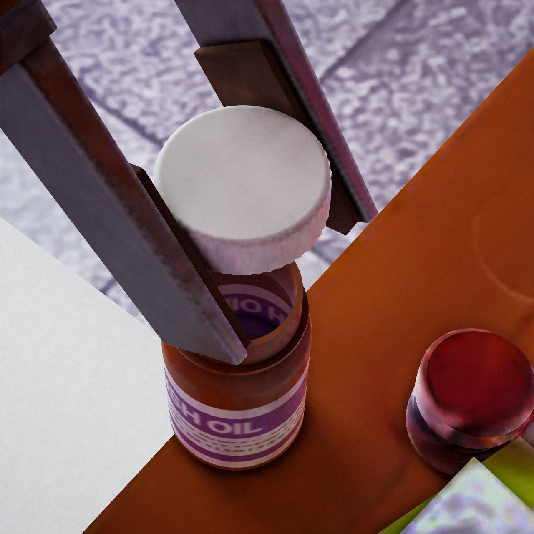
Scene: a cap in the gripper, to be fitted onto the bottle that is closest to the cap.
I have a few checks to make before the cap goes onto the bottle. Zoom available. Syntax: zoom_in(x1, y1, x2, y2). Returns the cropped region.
zoom_in(50, 60, 360, 370)
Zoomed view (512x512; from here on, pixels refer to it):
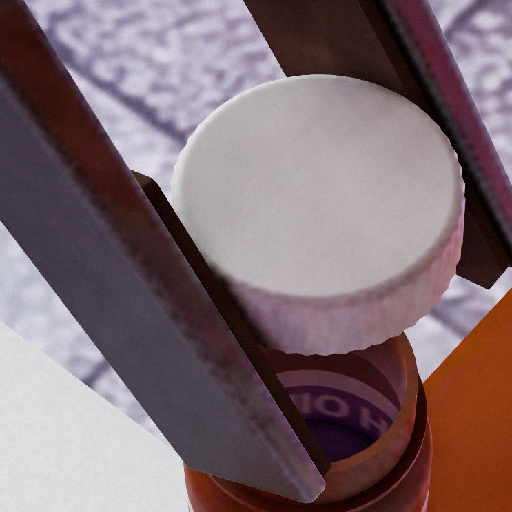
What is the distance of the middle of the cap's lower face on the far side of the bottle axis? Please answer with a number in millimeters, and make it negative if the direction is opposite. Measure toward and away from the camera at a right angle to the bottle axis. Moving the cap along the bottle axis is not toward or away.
3
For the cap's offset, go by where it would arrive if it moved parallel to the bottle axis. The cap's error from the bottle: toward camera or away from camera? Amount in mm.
Away from camera, 3 mm.
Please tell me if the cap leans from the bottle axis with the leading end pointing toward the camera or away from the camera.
toward
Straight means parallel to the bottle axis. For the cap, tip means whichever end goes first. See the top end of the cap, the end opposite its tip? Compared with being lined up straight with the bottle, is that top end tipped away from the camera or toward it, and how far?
Away from the camera, 2 degrees.
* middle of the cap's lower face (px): [318, 234]
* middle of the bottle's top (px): [307, 376]
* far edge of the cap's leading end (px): [318, 122]
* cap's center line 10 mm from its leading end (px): [317, 187]
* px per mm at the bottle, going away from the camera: 6.2
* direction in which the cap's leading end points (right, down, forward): [0.00, 0.54, 0.84]
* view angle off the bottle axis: 30°
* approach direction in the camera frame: [-0.02, 0.51, 0.86]
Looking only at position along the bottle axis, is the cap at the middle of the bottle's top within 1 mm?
no
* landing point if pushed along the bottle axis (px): [318, 355]
